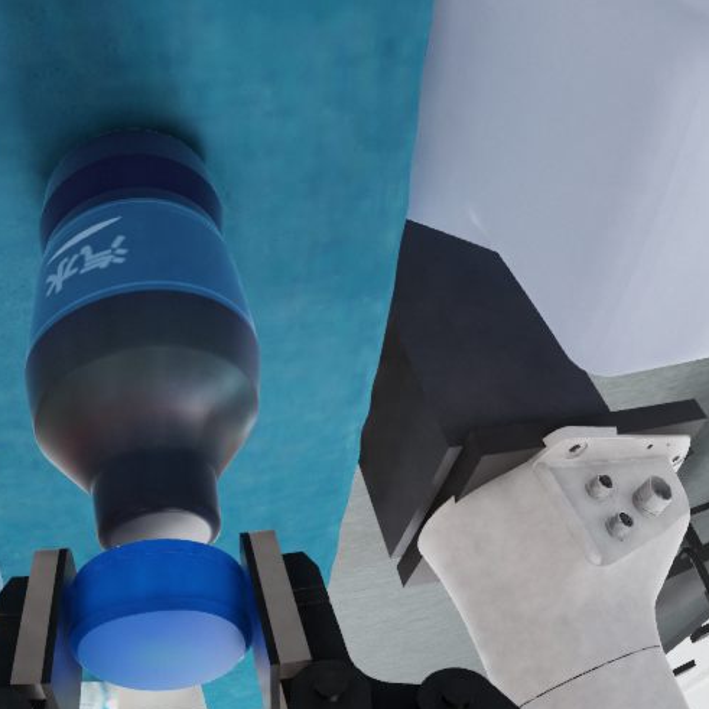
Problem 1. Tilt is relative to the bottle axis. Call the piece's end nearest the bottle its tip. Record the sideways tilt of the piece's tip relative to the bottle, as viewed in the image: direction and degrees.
Right, 2°

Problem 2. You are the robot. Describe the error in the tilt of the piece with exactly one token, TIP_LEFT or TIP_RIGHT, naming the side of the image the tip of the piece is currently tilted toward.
TIP_RIGHT

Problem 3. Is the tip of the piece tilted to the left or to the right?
The tip is tilted to the right.

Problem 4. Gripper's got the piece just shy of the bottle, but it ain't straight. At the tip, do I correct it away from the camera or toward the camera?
Toward

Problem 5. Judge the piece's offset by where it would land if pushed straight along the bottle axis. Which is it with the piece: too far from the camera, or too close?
Too close to the camera, 8.6 mm.

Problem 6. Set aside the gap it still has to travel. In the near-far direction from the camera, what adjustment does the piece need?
Move it farther from the camera.

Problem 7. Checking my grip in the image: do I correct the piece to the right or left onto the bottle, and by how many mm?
Right, 1.5 mm

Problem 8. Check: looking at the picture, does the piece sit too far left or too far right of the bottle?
Too far left
